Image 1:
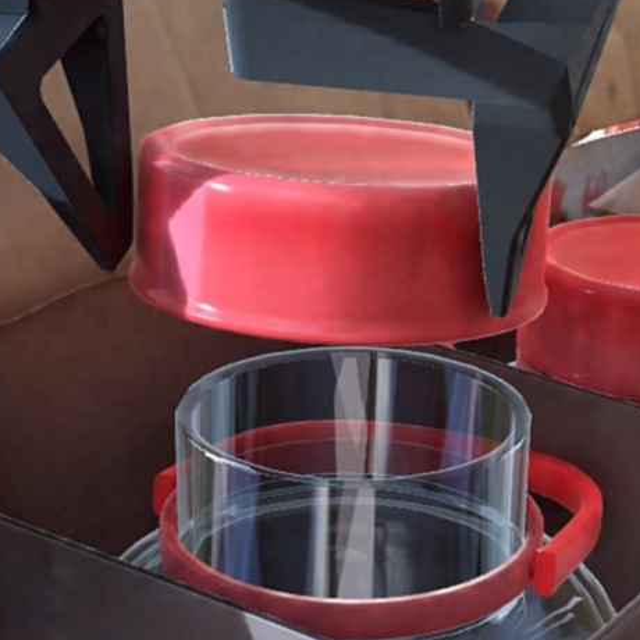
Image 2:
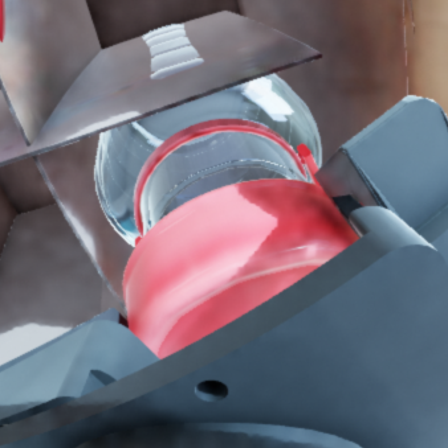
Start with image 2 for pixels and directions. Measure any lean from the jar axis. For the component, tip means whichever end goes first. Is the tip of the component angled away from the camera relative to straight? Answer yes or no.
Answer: no

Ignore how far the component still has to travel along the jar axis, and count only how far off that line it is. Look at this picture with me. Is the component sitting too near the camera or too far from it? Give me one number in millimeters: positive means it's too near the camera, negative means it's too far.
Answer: +10 mm

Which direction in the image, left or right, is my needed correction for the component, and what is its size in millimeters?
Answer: Right, 2 mm

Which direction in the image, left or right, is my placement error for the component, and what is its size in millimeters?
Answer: Left, 2 mm

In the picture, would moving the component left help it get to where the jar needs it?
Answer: No
